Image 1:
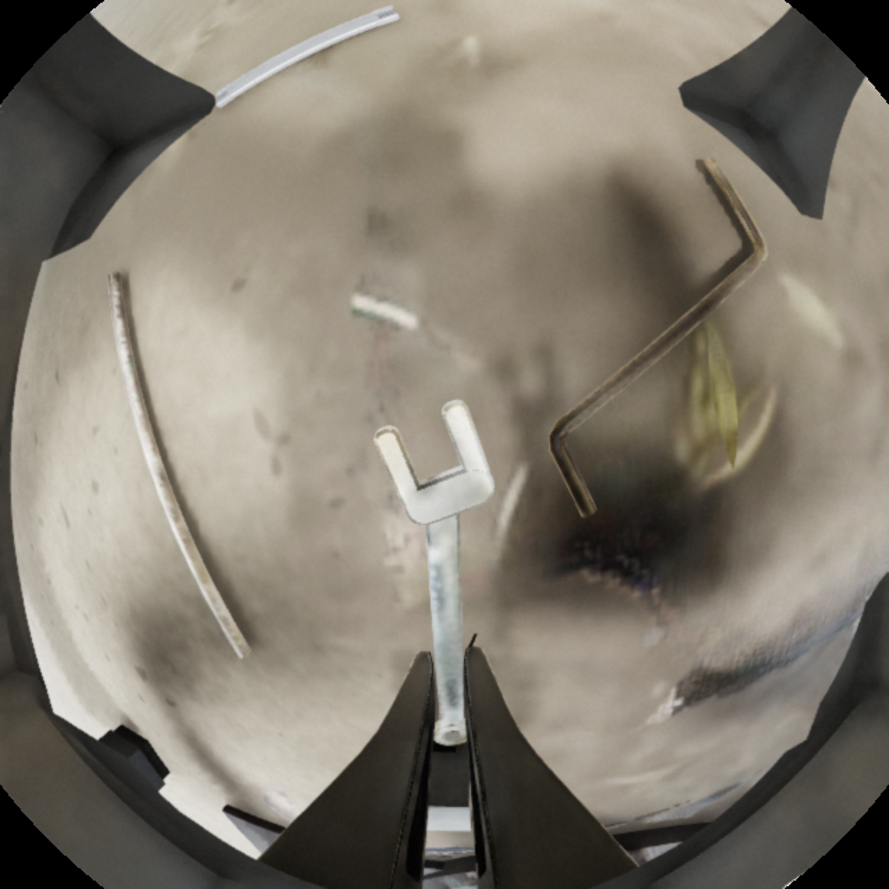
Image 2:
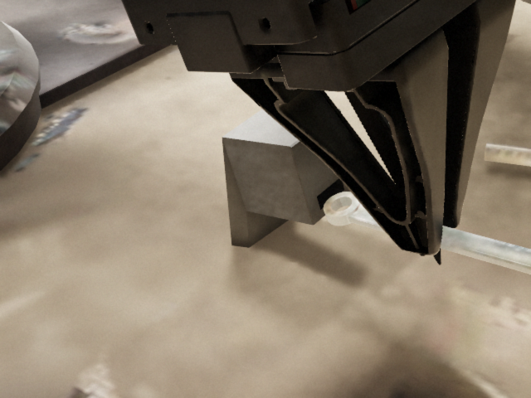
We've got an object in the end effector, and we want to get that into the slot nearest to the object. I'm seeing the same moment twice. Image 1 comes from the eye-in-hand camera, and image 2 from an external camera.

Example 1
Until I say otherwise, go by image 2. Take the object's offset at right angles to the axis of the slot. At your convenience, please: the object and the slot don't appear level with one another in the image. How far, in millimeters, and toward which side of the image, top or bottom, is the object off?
Toward the bottom, 3.9 mm
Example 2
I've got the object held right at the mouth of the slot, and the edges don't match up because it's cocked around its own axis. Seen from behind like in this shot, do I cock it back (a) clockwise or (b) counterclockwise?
a
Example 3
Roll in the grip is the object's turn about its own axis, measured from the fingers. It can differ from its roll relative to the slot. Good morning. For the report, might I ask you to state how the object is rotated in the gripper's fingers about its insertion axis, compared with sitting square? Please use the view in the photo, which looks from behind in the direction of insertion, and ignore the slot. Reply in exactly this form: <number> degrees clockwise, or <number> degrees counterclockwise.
8 degrees counterclockwise
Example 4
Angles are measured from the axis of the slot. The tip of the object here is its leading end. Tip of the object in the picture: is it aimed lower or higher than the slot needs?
higher
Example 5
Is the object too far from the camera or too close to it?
Too close to the camera, by 4.4 mm.
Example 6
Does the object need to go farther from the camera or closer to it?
Farther from the camera, by 4.4 mm.
